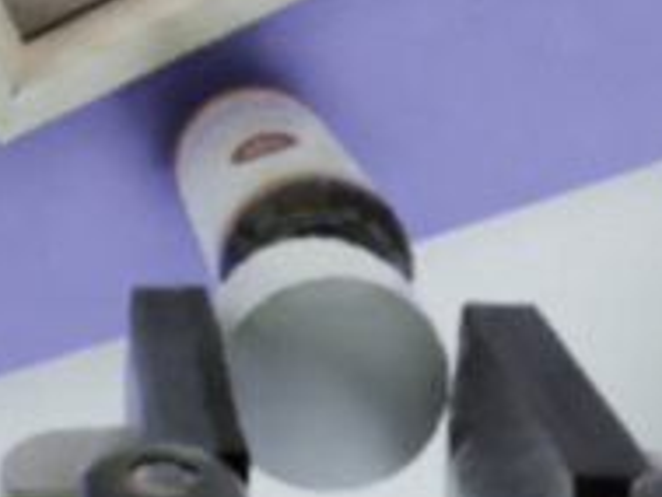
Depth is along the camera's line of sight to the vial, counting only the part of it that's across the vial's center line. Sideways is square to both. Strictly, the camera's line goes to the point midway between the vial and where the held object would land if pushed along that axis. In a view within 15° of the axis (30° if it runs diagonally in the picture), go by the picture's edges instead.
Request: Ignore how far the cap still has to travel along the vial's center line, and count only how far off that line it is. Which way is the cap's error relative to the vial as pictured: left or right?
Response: Left
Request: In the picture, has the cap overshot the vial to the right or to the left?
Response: It has overshot to the left.
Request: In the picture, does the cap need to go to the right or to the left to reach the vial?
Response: It needs to go to the right.
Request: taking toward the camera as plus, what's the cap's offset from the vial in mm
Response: +11 mm
